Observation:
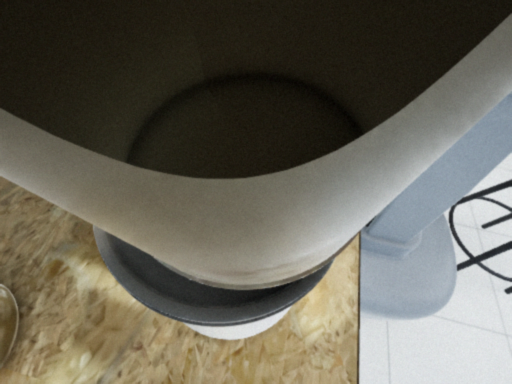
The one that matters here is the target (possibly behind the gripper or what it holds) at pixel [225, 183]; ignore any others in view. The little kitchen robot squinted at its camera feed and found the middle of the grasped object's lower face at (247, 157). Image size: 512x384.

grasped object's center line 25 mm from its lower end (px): (241, 114)
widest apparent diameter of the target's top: 233 px
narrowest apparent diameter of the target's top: 196 px
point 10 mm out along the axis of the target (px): (224, 171)
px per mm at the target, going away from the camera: 1.7
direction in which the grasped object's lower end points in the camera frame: [0.04, 0.46, 0.89]
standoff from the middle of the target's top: 17.9 mm

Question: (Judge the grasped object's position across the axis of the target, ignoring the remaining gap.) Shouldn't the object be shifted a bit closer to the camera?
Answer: Yes

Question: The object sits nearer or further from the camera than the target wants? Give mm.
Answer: Further, 1.5 mm.

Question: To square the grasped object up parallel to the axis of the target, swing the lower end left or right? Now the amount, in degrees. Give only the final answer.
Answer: 6.1 degrees left

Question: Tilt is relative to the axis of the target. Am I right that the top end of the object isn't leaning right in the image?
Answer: Yes

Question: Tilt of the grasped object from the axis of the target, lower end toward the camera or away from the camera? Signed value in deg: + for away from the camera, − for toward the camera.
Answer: 4.4
